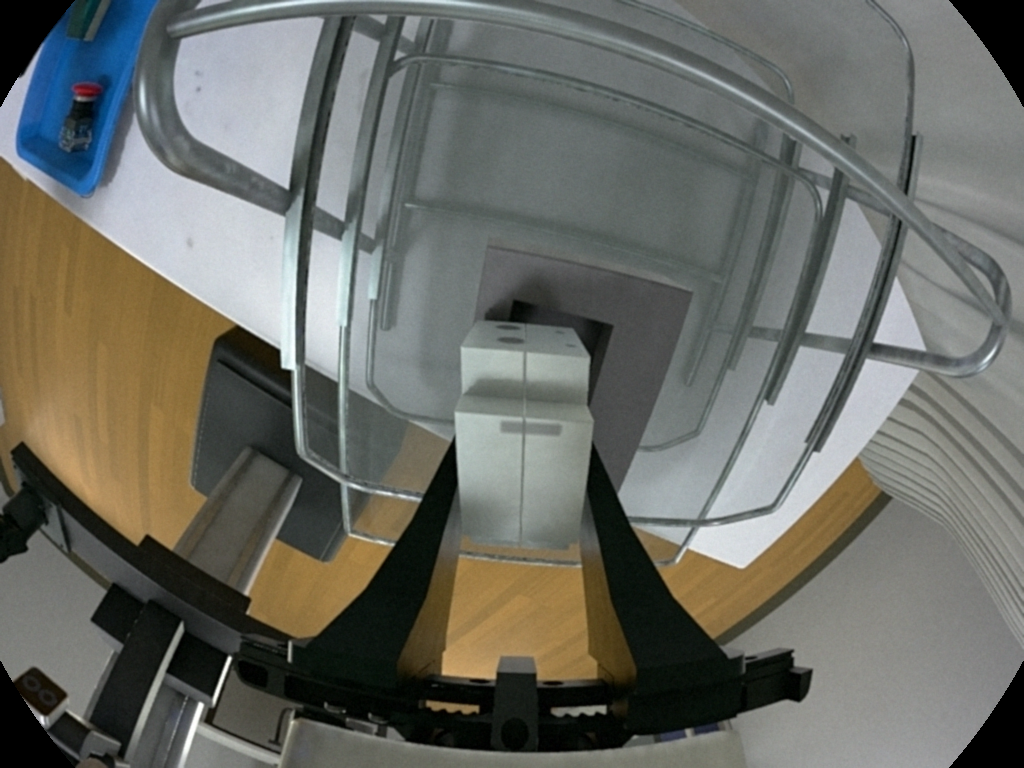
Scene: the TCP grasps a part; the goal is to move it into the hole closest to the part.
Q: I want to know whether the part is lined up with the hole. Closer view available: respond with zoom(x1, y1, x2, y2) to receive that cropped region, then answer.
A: zoom(360, 210, 720, 570)
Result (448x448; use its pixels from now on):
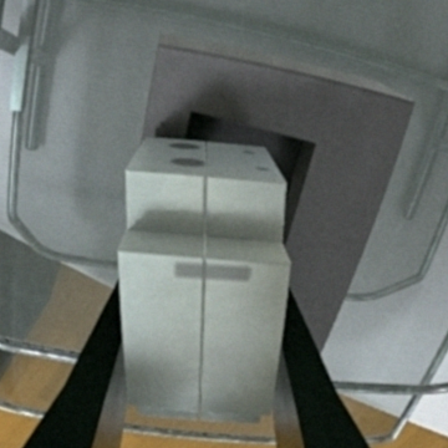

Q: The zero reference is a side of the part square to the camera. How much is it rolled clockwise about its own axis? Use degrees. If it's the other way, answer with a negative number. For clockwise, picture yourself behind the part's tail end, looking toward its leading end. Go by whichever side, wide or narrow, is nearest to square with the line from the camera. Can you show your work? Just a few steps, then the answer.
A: Across its leading end, its midline runs from (148, 250) to (257, 253)
Square to the camera, that would run from (148, 251) to (257, 252)
So it's rolled about 1° clockwise
Answer: 1

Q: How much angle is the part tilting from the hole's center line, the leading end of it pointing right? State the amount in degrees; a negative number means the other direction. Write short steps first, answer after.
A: Leading end at (203, 251)
50 mm back along its center line: (201, 361)
If it were straight, that would be at (219, 370)
The difference has a component of 15.6 px left
At about 4.75 px/mm, that's 15.6 / 4.75 = 3.3 mm
Its tail end leans asin(3.3 / 50) = 4° that way, so its leading end points right
Answer: 4

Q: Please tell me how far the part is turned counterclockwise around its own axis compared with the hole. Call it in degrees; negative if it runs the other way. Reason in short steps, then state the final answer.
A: Across its leading end, its midline runs from (148, 250) to (257, 253)
Matched to the hole, that would run from (149, 241) to (256, 261)
So it's rolled about 10° counterclockwise
Answer: 10

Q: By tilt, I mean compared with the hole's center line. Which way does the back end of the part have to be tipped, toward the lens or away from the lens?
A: Away from the lens

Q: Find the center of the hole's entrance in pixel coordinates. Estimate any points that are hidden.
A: (227, 239)

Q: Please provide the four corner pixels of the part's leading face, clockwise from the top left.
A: (146, 138), (265, 140), (249, 344), (151, 342)

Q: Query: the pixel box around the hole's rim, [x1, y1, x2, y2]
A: [148, 110, 318, 338]

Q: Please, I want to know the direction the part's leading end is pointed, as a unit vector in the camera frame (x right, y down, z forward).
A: [0.03, -0.40, 0.92]

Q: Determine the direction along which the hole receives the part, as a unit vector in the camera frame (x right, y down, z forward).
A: [-0.05, -0.44, 0.90]

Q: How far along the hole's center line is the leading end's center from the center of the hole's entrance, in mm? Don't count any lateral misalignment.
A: 6.7 mm

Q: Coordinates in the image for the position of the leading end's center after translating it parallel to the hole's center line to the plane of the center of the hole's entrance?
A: (201, 240)

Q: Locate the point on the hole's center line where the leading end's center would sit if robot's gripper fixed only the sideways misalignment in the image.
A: (229, 250)
